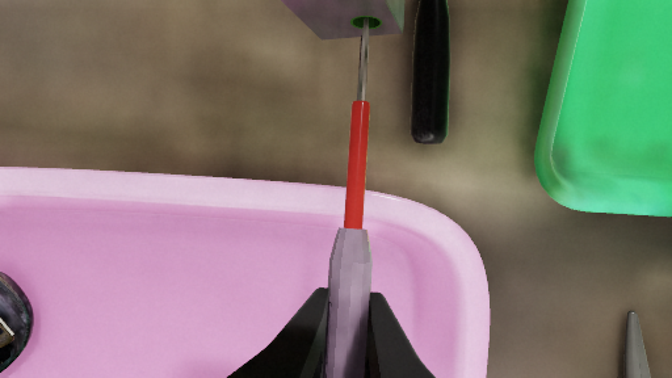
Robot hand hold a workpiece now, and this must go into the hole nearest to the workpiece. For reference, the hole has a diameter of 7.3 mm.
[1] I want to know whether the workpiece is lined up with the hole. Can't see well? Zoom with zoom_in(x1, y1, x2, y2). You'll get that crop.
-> zoom_in(280, 0, 430, 150)
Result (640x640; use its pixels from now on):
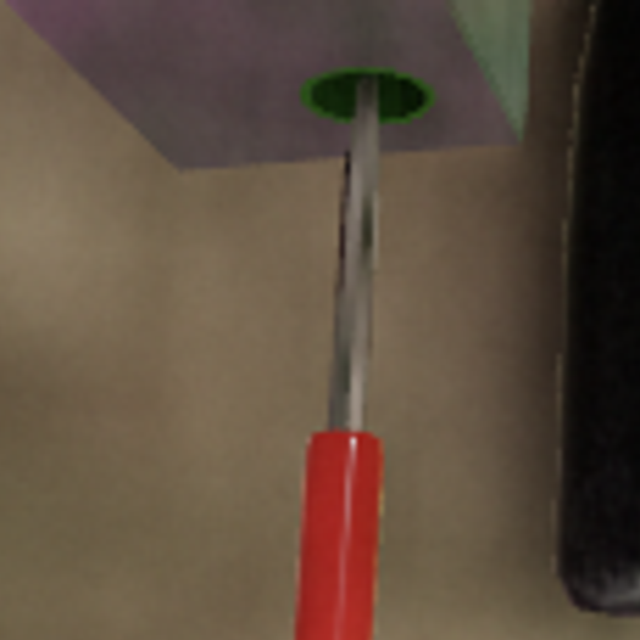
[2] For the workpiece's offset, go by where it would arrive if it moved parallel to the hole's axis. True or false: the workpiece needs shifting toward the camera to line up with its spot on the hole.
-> False
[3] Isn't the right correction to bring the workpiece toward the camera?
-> No
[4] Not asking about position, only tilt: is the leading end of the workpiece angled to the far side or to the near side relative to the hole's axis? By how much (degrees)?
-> 1 degree to the far side
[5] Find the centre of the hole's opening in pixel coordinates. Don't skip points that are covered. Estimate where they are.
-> (367, 97)
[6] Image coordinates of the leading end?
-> (368, 79)
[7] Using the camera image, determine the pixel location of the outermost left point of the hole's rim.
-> (308, 95)
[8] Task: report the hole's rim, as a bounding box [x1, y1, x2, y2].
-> [310, 71, 425, 121]
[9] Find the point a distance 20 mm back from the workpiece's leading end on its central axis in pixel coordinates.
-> (347, 406)
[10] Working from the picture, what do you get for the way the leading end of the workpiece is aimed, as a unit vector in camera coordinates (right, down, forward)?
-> [0.07, -1.00, 0.05]
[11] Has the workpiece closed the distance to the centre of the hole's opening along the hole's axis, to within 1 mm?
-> Yes
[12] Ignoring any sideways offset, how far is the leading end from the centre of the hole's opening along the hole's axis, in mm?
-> 0.0 mm
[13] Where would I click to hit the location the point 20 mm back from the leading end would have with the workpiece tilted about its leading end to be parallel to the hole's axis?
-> (350, 407)
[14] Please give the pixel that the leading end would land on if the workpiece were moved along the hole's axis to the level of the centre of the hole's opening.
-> (368, 78)
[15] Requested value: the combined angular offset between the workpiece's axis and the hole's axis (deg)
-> 1
